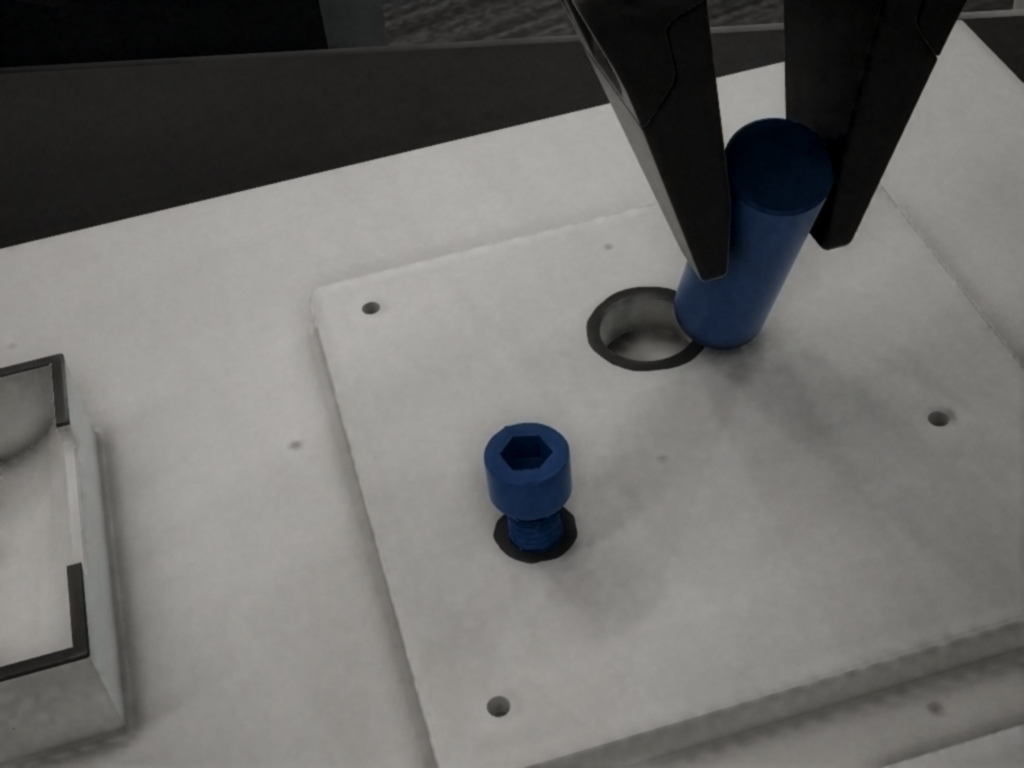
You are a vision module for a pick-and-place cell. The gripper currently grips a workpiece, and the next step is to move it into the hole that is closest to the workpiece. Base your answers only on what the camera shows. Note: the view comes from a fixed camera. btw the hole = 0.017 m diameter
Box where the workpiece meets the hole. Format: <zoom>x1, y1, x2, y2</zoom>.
<zoom>490, 0, 960, 470</zoom>
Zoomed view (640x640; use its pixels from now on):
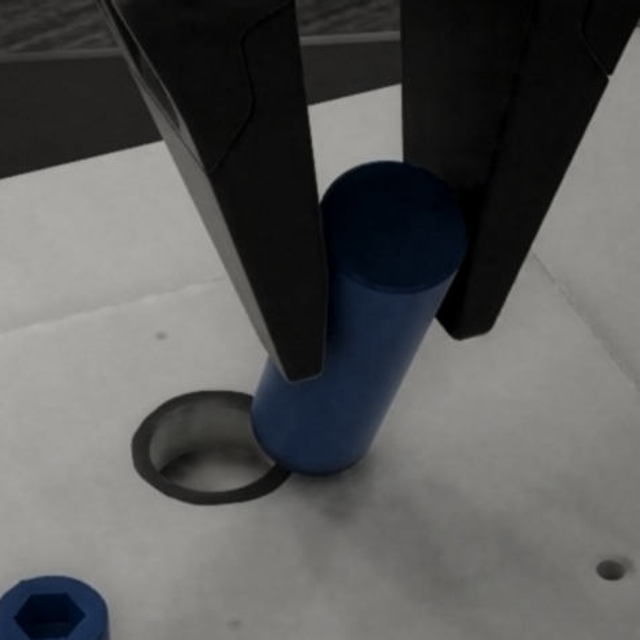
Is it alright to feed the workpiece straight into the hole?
Not yet. Swing the workpiece's back end 8.8° left and 23.7° away from the camera, pivoting on its leading end. Move the workpiece 13 mm left and 1 mm away from the camera. Then slide it straight in.
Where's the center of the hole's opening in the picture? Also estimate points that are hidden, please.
[214, 445]
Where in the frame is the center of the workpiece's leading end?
[312, 420]
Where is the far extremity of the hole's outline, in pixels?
[215, 401]
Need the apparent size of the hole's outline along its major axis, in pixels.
132 px
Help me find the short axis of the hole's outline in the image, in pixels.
89 px
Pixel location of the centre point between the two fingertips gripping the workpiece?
[380, 333]
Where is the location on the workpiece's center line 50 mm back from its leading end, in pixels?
[394, 225]
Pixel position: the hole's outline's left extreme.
[148, 447]
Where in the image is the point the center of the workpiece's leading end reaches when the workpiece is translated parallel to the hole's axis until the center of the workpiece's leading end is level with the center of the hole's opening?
[312, 447]
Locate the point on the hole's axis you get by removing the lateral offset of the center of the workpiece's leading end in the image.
[213, 419]
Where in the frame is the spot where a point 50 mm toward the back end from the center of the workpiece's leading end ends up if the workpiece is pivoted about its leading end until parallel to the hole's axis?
[315, 83]
